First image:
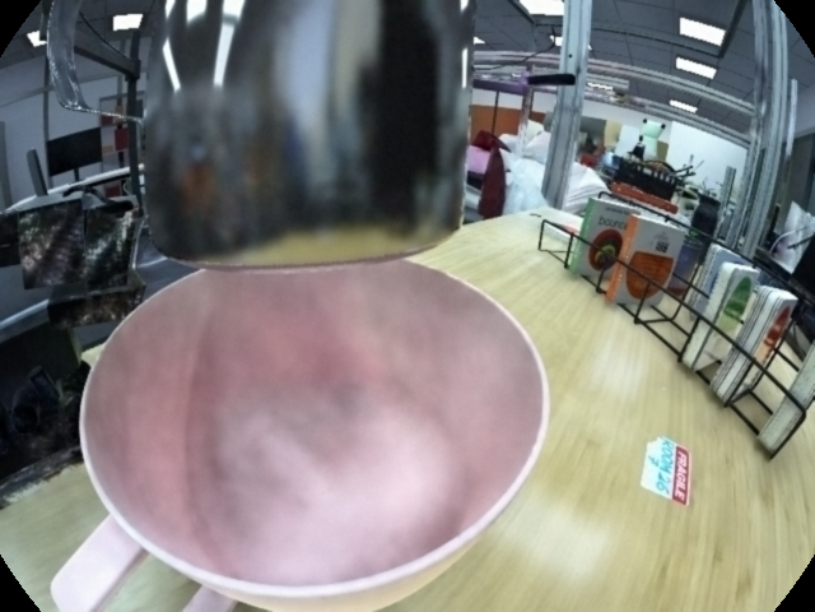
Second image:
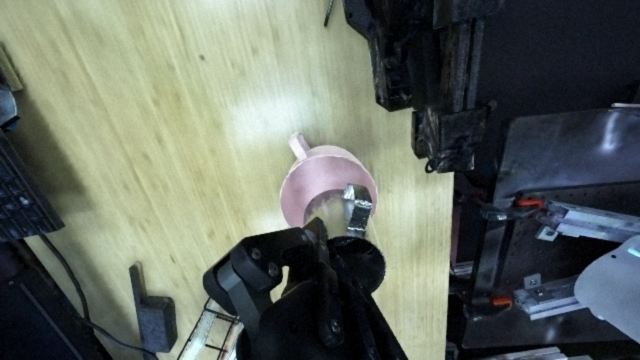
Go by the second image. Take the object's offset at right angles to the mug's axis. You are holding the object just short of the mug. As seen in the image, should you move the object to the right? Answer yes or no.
No
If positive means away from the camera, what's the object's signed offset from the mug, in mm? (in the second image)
+6.7 mm
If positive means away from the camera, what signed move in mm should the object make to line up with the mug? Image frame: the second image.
-6.7 mm
